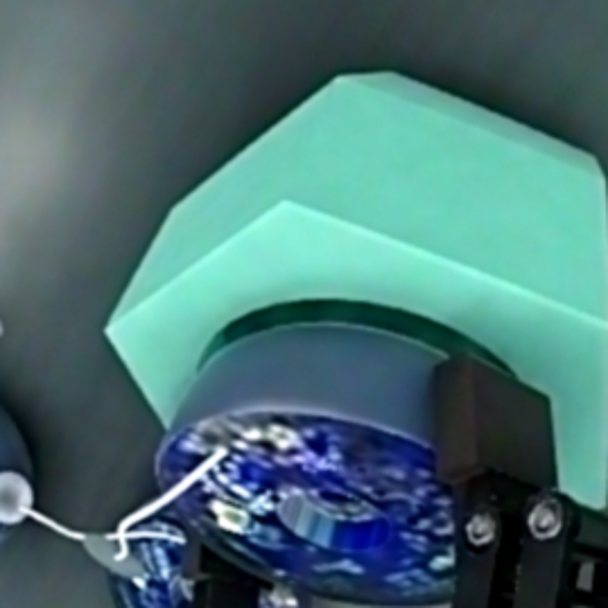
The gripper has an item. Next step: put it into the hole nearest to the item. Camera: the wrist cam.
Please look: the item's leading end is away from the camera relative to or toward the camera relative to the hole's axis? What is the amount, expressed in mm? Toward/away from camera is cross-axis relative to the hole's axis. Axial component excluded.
0.0 mm
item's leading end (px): (358, 433)
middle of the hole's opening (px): (364, 426)
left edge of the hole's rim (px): (195, 382)
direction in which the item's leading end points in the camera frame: [0.27, -0.73, 0.63]
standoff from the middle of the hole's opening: 2.0 mm
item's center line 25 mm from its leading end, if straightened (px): (327, 551)
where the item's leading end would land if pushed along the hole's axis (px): (360, 425)
